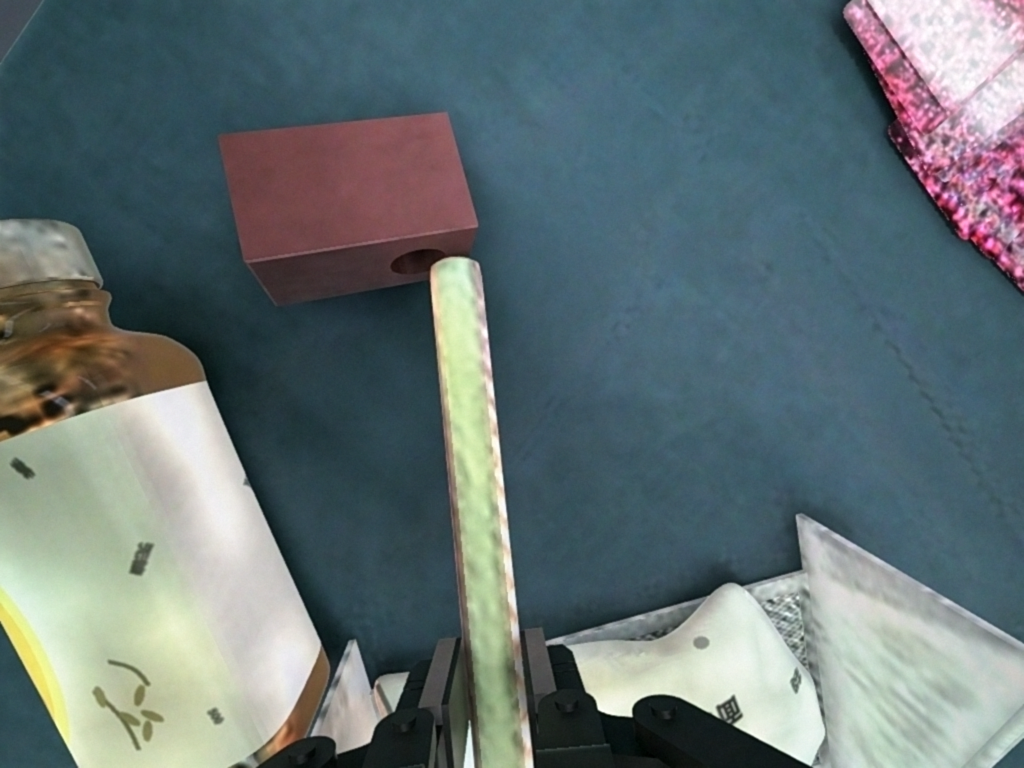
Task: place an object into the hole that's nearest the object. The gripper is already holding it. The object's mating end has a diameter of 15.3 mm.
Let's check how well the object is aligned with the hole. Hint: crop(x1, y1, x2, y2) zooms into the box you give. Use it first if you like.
crop(290, 150, 580, 440)
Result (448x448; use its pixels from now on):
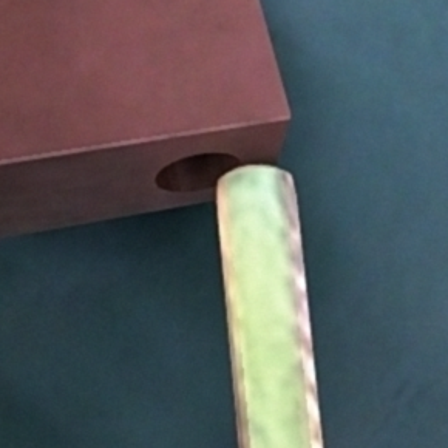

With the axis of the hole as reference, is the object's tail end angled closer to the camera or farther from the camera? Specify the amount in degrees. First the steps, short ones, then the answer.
If it were straight, the object would be seen about 68° from end-on
It's seen about 70° from end-on
Its tail end leans 70 - 68 = 2° farther from the camera, so its leading end points closer to the camera
Answer: Farther, 2°

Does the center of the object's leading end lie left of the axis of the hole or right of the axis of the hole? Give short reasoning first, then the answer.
Leading end at [254, 175], hole at [198, 173]
Gap along the axis ≈ 3.8 mm
Pushed straight in, it lands at [249, 157]
Its miss has a component of 53.2 px right
Scale that way ≈ 5.1 px/mm
Offset = 53.2 / 5.1 = 10.4 mm
Answer: Right

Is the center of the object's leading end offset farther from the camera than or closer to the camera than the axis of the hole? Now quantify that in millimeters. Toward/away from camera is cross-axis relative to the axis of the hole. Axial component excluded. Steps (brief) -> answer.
Leading end at [254, 175], hole at [198, 173]
Gap along the axis ≈ 3.8 mm
Pushed straight in, it lands at [249, 157]
Its miss has a component of 3.6 px closer to the camera
Scale that way ≈ 2.07 px/mm
Offset = 3.6 / 2.07 = 1.7 mm
Answer: Closer, 1.7 mm

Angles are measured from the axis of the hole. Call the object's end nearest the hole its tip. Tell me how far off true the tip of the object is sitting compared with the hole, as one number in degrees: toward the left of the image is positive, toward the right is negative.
-9°

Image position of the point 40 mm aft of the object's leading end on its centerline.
[274, 377]

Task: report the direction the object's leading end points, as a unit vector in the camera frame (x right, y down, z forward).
[-0.11, -0.99, 0.10]

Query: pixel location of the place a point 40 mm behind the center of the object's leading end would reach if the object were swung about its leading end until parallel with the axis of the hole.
[306, 370]

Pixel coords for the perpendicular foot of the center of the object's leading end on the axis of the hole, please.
[203, 191]
